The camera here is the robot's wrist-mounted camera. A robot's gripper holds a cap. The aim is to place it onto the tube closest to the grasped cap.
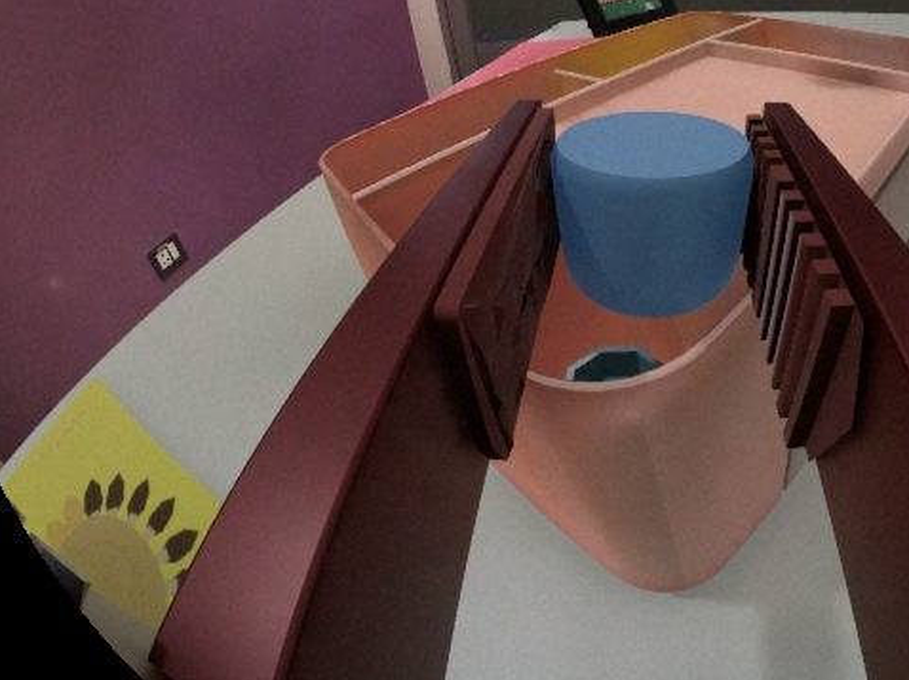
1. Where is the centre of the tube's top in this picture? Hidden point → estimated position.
(615, 384)
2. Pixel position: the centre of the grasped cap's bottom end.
(651, 268)
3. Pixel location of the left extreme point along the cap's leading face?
(567, 274)
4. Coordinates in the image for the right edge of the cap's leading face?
(731, 261)
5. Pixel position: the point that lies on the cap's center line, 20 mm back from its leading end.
(652, 145)
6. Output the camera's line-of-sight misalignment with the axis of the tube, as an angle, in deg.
39 degrees
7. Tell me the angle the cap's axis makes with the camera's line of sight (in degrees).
56 degrees
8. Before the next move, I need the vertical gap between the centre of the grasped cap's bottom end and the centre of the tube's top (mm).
26.9 mm
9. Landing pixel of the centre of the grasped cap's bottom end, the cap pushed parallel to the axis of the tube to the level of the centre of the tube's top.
(667, 377)
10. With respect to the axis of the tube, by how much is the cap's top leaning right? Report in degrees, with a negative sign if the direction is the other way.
7
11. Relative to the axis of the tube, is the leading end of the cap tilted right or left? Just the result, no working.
Left
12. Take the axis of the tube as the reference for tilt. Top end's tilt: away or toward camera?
away
